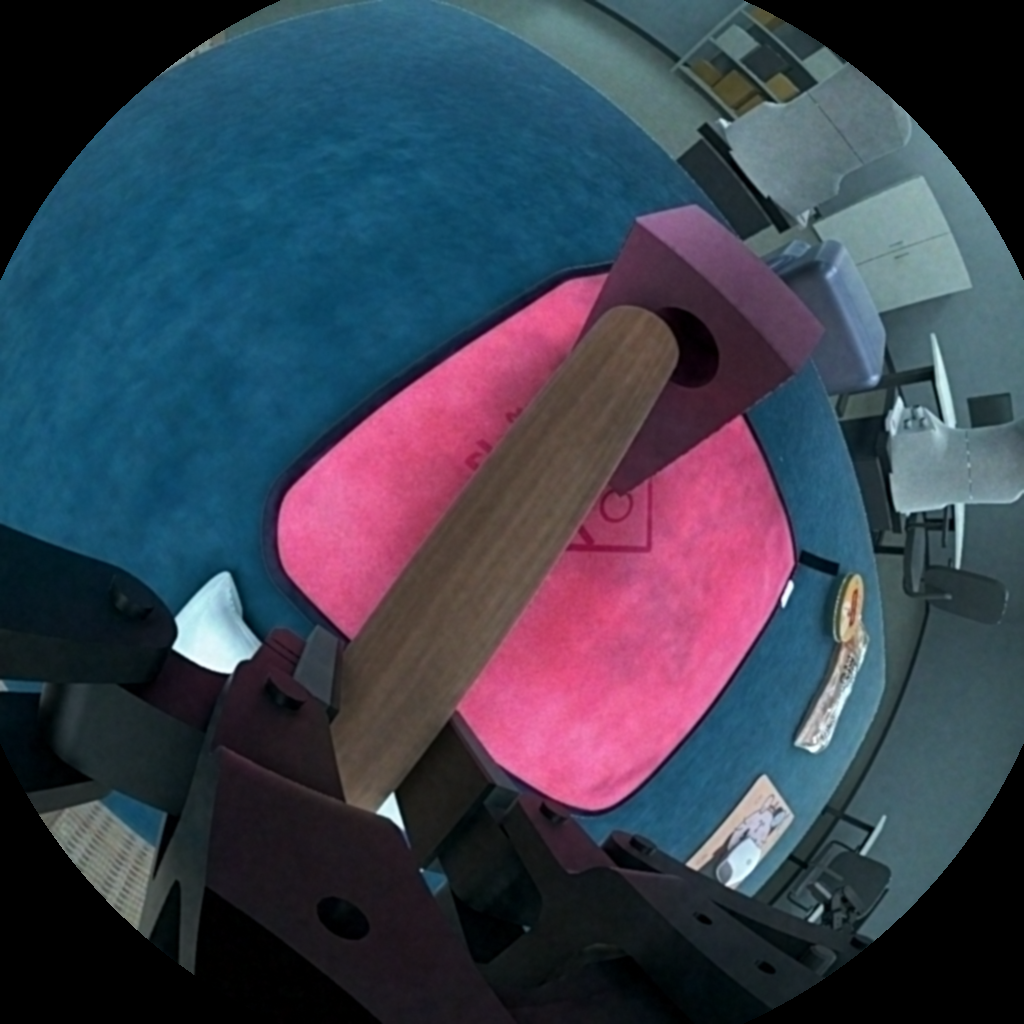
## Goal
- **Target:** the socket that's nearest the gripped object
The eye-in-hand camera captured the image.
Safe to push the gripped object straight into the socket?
Not yet. Swing the gripped object's back end 14 deg up in the image, pivoting on its leading end. Shift the gripped object 8.7 mm down in the image and 4.1 mm toward the camera. Then slide it straight in.
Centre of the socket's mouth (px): [679, 348]
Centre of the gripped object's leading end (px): [640, 339]
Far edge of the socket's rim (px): [653, 365]
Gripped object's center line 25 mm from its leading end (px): [601, 394]
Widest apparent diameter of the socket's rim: 91 px
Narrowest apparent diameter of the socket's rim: 66 px
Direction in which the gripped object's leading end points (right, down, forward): [0.56, -0.79, 0.26]
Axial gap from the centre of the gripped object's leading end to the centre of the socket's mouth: 7.2 mm
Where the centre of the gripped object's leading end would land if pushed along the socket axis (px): [653, 330]
